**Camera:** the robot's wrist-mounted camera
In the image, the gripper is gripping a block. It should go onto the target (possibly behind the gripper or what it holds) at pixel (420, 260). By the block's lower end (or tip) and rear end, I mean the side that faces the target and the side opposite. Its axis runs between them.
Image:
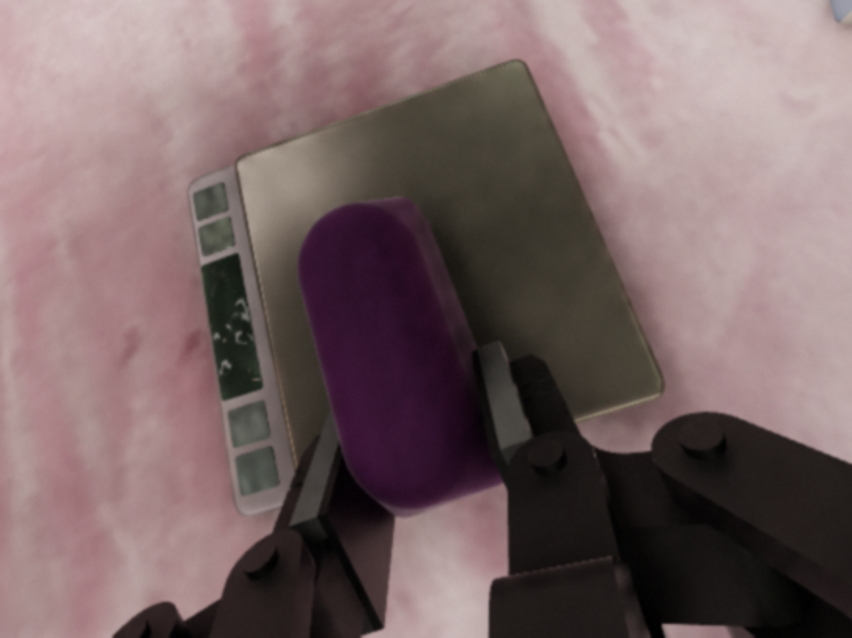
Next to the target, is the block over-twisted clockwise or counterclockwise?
counterclockwise

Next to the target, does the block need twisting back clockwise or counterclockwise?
clockwise

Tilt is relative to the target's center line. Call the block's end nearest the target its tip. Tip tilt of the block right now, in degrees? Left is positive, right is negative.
-3.8°

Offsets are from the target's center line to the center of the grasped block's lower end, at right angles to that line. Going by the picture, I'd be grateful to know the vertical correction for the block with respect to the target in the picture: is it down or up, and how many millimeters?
Up, 21.9 mm

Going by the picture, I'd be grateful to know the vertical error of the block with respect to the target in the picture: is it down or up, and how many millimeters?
Down, 21.9 mm
